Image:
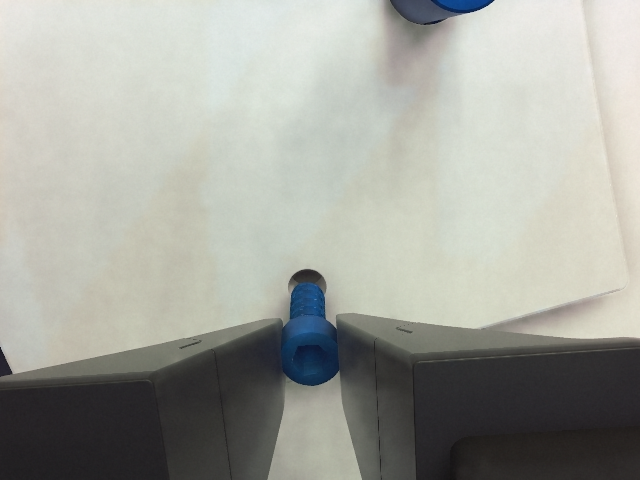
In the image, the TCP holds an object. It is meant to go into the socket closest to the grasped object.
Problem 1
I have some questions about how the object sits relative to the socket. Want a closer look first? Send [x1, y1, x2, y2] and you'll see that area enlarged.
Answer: [240, 230, 360, 350]
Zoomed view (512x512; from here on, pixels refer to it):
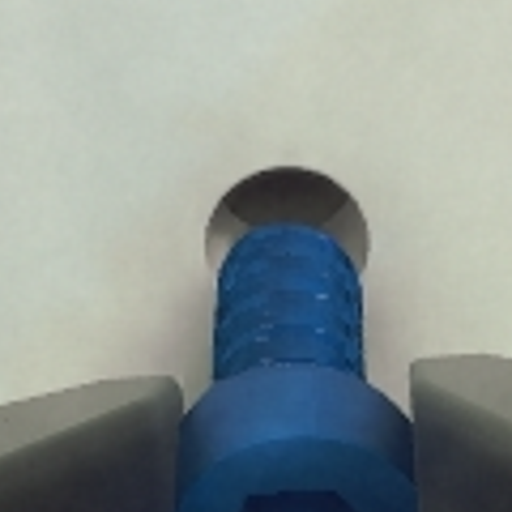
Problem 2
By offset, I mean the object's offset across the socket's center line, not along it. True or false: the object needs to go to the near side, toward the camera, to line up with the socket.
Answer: True
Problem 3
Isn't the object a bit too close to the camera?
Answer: No
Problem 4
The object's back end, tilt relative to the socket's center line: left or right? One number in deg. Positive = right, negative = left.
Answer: 0.6
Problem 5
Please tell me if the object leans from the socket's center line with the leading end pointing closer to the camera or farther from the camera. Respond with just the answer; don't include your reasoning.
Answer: Closer
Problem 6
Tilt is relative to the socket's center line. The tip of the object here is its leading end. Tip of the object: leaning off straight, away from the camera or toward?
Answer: Toward
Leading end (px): (289, 285)
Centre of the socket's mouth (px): (286, 246)
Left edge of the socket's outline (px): (205, 248)
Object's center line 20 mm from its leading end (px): (297, 470)
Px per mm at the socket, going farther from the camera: 16.7
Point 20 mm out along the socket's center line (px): (289, 389)
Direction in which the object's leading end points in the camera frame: [-0.04, -0.37, 0.93]
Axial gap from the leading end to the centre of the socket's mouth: 2.1 mm
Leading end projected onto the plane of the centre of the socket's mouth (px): (289, 272)
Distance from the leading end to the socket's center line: 1.6 mm
